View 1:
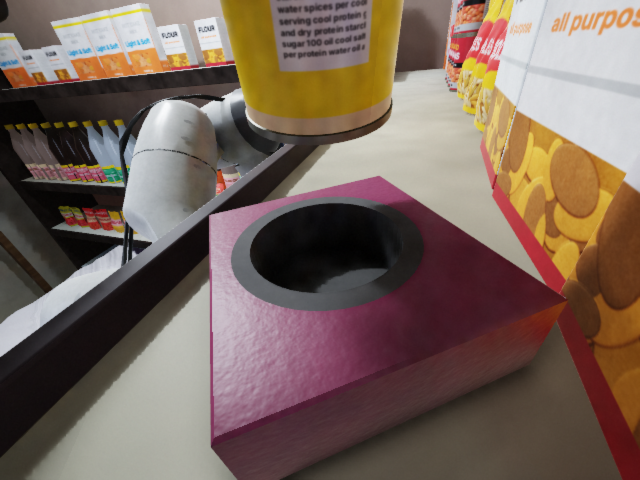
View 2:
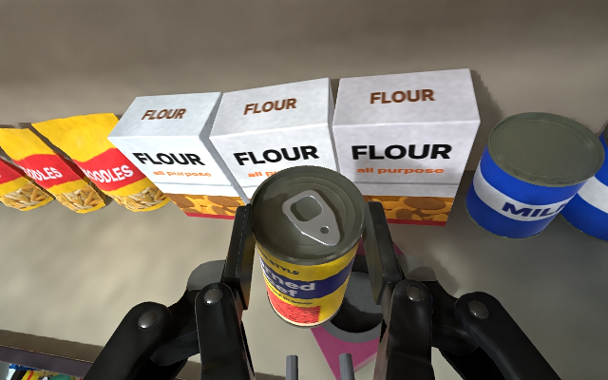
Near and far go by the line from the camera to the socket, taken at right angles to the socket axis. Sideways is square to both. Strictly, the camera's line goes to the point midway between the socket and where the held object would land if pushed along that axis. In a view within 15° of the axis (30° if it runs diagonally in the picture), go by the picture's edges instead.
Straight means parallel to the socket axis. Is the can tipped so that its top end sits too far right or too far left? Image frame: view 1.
right
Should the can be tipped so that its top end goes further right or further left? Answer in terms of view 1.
left
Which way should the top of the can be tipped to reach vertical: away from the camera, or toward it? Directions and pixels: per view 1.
away
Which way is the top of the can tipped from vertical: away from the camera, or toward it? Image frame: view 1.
toward
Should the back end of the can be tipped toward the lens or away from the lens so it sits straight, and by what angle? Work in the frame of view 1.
Away from the lens, 13°
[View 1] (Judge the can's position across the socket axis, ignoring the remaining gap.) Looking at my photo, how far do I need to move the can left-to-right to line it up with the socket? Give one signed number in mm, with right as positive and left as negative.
-2.1 mm
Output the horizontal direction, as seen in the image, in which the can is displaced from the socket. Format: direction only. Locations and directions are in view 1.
right
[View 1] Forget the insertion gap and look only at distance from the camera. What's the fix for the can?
Move it toward the camera.
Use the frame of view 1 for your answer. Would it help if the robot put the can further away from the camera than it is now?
No
